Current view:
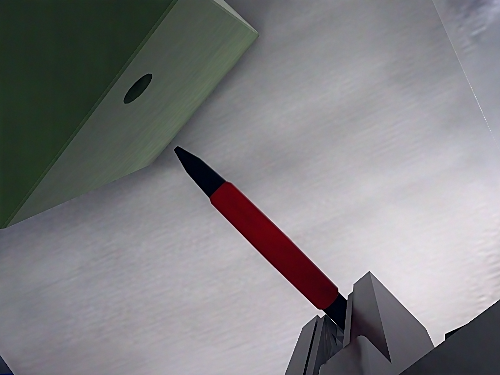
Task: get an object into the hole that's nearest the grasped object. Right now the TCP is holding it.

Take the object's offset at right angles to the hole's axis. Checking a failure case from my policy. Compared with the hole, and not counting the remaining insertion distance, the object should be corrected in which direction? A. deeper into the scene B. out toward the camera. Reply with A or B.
A

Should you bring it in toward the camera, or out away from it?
Out away from it

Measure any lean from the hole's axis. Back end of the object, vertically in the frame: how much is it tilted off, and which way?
2°, down

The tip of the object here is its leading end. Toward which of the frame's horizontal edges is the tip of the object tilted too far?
Toward the top edge

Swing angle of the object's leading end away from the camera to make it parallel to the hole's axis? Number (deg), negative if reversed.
-1

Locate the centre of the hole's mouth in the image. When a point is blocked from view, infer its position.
(138, 88)

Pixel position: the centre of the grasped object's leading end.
(175, 148)

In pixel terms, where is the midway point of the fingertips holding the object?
(362, 329)

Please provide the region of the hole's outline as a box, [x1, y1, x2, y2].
[123, 73, 152, 103]

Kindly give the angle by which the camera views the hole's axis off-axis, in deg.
73°

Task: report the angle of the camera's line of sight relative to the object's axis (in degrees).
80°

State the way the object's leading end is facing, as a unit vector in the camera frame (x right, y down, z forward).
[-0.71, -0.70, 0.00]

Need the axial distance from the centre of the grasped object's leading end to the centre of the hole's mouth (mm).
14.3 mm

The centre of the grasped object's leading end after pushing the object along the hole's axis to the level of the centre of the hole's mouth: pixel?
(124, 99)

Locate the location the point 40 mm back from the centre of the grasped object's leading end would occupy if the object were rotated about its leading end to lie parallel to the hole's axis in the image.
(319, 281)
